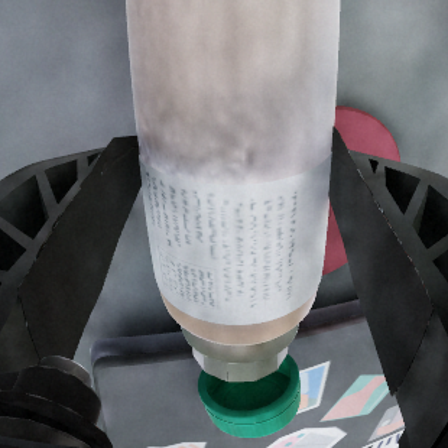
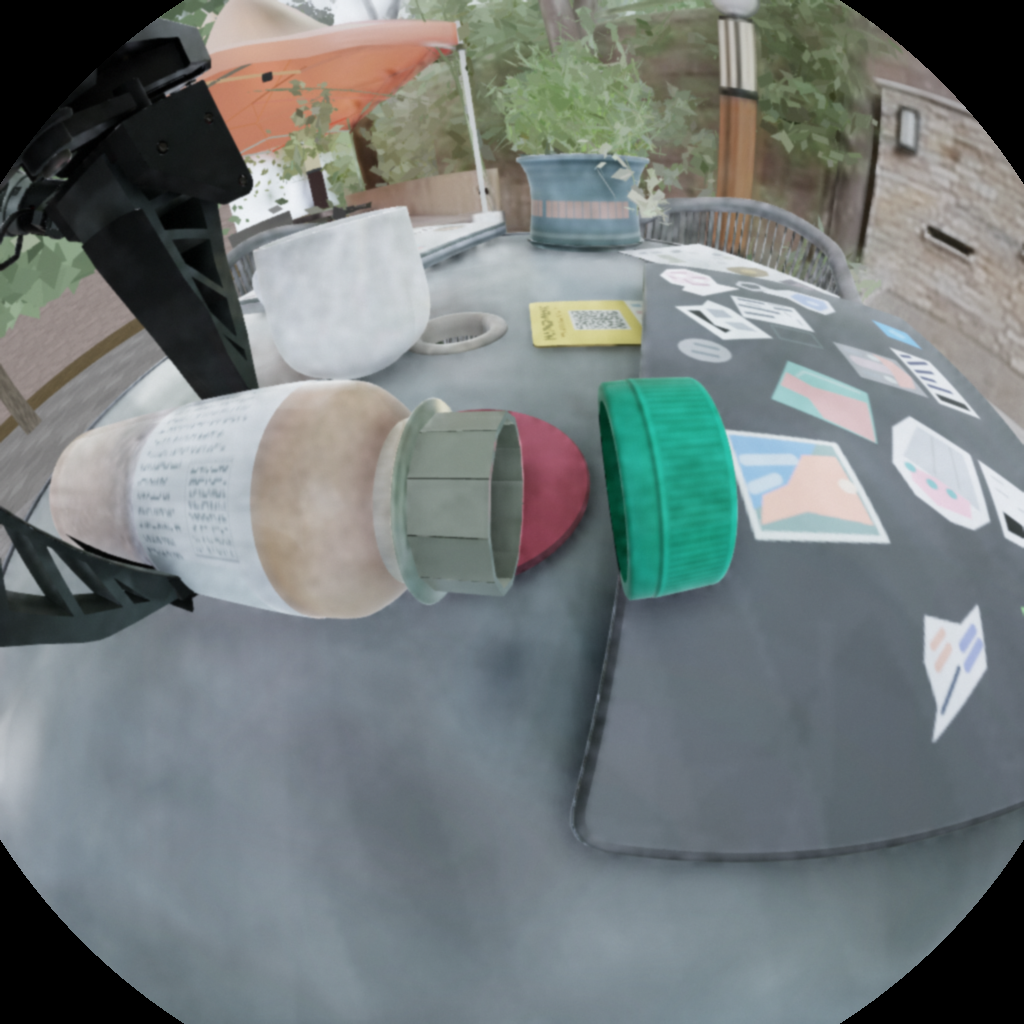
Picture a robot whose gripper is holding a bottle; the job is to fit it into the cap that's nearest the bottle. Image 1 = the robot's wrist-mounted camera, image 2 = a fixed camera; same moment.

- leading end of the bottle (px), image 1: x=240, y=346
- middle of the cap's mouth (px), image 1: x=247, y=377
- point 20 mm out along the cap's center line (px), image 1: x=239, y=345
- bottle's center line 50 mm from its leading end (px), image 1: x=237, y=240
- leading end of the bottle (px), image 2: x=509, y=503
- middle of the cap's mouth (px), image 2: x=613, y=491
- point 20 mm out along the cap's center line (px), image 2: x=508, y=505
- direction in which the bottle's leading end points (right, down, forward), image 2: [0.98, 0.03, -0.18]
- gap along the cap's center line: 19.7 mm
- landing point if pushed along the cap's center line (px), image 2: x=613, y=489
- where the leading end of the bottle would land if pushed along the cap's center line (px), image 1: x=248, y=378
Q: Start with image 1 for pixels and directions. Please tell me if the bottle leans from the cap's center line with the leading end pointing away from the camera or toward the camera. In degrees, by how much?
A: away, 4.7°
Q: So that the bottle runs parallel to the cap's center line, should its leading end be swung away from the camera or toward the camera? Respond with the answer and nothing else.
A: toward
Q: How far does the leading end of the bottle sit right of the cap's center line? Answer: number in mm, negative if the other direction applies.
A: +0.2
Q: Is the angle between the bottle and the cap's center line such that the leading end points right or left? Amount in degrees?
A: left, 7.6°
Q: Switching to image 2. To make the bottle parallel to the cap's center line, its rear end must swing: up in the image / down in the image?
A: down
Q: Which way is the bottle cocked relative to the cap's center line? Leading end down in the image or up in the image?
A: down
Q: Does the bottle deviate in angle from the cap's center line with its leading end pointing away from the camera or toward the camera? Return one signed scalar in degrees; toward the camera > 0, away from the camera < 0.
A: +0.9
